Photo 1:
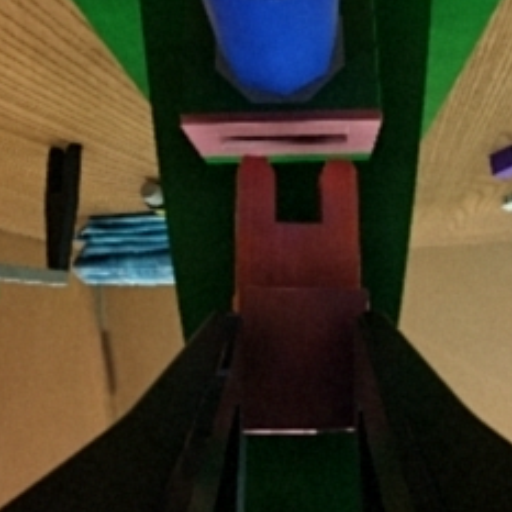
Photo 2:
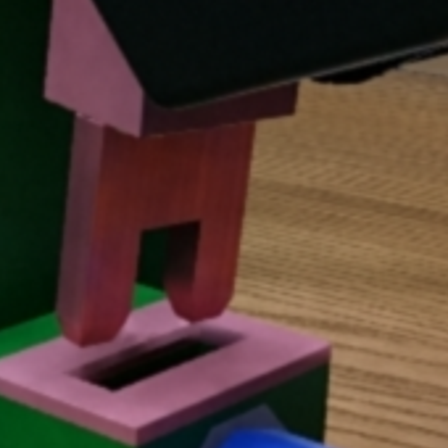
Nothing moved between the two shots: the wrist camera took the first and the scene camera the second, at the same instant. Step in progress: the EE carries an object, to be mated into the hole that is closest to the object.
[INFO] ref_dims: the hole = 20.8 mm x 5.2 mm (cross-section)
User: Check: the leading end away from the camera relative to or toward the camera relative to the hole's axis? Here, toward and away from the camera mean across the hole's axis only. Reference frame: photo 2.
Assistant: Toward
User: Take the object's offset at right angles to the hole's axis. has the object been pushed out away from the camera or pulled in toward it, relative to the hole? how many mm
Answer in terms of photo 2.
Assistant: pulled in toward the camera, 1.5 mm
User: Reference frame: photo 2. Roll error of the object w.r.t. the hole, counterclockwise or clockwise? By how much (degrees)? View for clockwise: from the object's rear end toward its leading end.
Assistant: 10.1° clockwise
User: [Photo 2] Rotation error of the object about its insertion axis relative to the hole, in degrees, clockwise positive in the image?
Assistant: +10.1
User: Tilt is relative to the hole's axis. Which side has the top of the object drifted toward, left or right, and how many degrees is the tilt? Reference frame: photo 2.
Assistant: Right, 3.9°
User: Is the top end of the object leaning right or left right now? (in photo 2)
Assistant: Right
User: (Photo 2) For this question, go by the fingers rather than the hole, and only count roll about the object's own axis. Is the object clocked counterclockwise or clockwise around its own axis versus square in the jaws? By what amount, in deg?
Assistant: 8.5° clockwise
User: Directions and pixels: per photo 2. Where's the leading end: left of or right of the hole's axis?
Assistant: Left
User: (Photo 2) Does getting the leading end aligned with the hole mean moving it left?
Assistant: No
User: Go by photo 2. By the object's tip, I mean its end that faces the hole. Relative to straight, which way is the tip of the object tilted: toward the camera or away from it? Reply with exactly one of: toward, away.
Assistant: away
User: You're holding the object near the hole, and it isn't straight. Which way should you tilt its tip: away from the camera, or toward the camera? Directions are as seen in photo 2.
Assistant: toward
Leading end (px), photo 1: (296, 158)
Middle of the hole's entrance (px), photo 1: (283, 140)
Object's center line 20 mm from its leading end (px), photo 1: (297, 275)
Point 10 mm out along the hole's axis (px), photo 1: (284, 197)
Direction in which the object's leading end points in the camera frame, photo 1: [0.00, -0.93, 0.36]
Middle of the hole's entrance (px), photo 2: (159, 354)
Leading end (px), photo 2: (143, 328)
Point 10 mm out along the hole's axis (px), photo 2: (163, 260)
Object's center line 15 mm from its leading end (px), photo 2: (160, 186)
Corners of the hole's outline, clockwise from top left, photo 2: (69, 372), (199, 323), (243, 336), (114, 388)
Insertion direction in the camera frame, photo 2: [0.00, 0.97, 0.26]
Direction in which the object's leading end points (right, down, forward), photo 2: [-0.06, 0.95, 0.31]
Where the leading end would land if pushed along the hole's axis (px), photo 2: (142, 358)
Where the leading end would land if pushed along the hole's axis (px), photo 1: (296, 140)
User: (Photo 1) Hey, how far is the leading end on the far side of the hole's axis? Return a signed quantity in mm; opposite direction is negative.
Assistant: +0.3
